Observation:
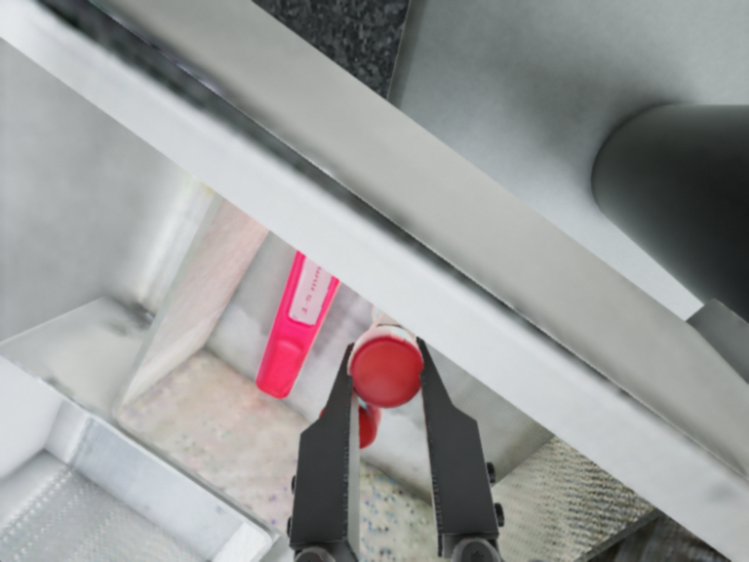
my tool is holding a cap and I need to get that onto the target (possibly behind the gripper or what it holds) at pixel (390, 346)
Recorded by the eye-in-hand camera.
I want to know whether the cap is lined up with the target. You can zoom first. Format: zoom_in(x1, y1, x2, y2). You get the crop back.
zoom_in(340, 290, 450, 400)
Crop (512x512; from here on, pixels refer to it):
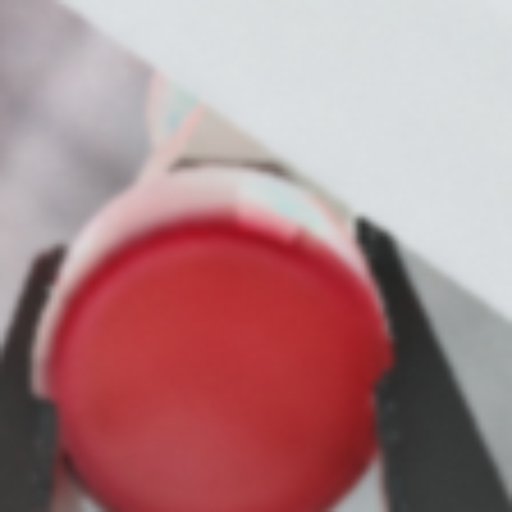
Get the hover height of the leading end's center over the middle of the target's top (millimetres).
8 mm
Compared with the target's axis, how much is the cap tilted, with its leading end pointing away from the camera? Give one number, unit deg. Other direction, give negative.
+17
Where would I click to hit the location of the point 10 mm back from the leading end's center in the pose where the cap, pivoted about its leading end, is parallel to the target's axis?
[188, 405]
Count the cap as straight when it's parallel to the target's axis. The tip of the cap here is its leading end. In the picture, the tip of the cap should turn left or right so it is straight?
right
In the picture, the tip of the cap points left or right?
left
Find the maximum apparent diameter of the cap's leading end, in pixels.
334 px
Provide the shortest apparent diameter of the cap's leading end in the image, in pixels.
318 px
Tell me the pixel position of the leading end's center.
[218, 325]
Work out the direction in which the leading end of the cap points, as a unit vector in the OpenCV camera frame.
[0.05, -0.12, 0.99]
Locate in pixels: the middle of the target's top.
[235, 263]
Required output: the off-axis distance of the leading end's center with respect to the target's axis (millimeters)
0 mm
